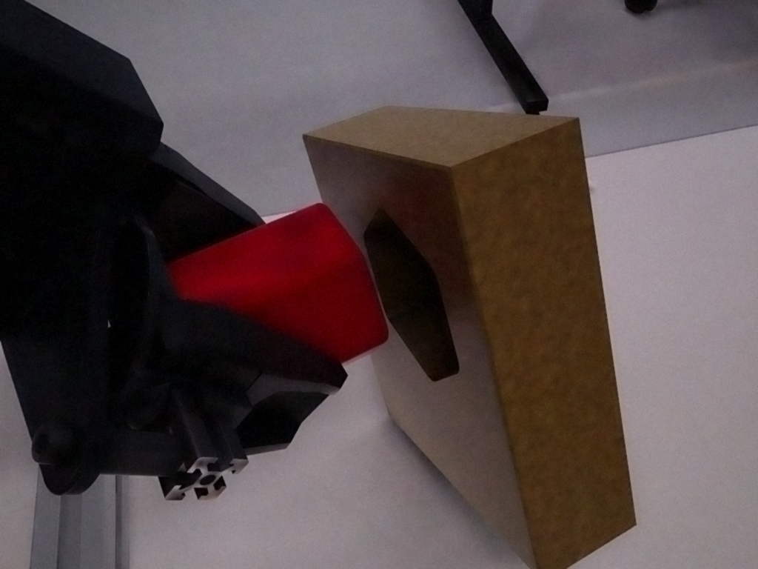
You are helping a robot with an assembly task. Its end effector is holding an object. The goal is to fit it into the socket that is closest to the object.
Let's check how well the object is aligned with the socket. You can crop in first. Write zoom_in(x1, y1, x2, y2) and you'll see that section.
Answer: zoom_in(130, 50, 520, 440)
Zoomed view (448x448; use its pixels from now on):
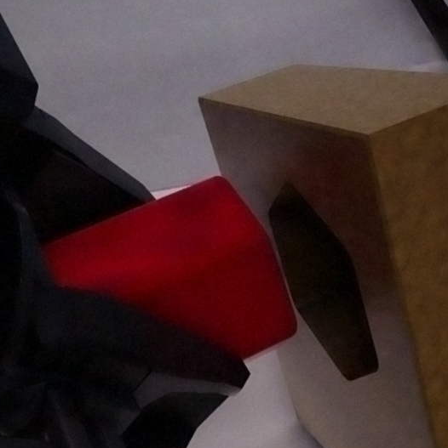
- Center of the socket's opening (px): (318, 285)
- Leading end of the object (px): (255, 261)
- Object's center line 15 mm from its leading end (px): (195, 288)

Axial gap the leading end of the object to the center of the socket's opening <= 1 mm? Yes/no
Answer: No
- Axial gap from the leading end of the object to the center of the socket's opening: 7 mm
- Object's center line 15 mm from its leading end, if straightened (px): (194, 286)
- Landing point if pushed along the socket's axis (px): (281, 250)
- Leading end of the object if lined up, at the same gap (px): (291, 297)

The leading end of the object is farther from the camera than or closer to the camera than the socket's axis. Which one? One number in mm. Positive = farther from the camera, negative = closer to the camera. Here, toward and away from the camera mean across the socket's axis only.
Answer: 15

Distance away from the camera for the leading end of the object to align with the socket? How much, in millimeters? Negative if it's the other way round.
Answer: -15

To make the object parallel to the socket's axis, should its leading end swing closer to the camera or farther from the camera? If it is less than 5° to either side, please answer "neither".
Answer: neither

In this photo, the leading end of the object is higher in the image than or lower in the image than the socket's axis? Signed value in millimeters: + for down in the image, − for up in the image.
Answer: -10
